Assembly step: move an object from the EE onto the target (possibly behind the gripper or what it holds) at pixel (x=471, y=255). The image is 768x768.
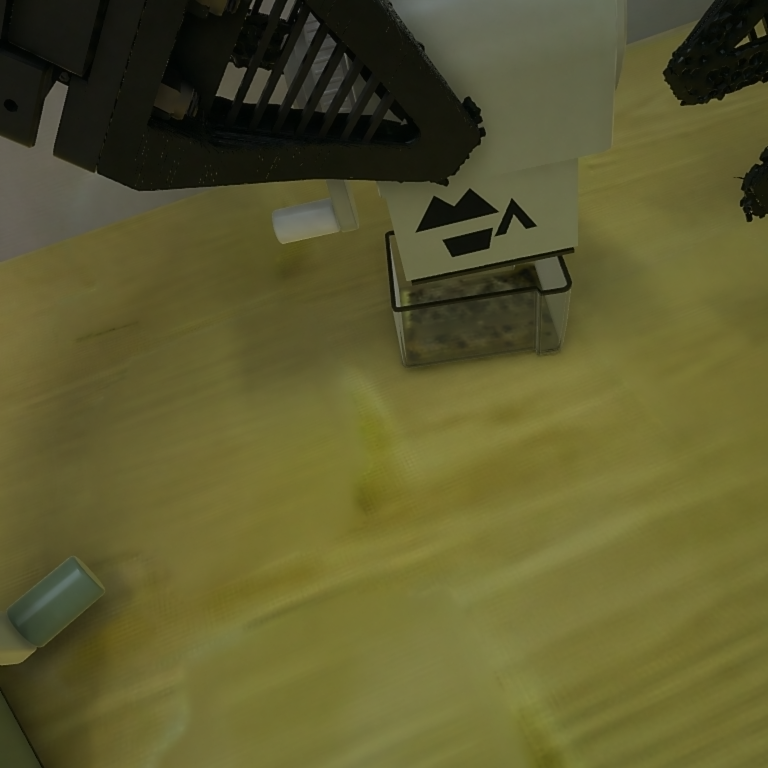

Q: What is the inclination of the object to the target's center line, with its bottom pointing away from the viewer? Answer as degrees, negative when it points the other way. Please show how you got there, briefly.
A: If it were straight, the object would be seen about 54° from end-on
It's seen about 54° from end-on
Its upper end leans 54 - 54 = 0°
=> 0
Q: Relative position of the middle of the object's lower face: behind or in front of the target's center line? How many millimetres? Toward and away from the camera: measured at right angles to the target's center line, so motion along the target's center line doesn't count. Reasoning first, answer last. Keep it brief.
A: Bottom at (478, 220), target at (471, 255)
Gap along the axis ≈ 15.8 mm
Pushed straight on, it lands at (481, 260)
Its miss has a component of 6.3 px toward the viewer
Scale that way ≈ 1.94 px/mm
Offset = 6.3 / 1.94 = 3.2 mm
=> In front, 3.2 mm
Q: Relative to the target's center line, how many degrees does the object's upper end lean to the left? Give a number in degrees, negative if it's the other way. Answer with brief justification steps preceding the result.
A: Bottom at (478, 220)
50 mm back along its center line: (457, 58)
If it were straight, that would be at (467, 56)
The difference has a component of 9.7 px to the left
At about 4.0 px/mm, that's 9.7 / 4.0 = 2.4 mm
Its upper end leans asin(2.4 / 50) = 3° that way, so its bottom points to the right
=> +3
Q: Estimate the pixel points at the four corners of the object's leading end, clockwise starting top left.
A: (396, 194), (541, 162), (578, 252), (407, 286)
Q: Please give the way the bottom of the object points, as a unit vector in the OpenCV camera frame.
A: [0.21, 0.64, 0.73]
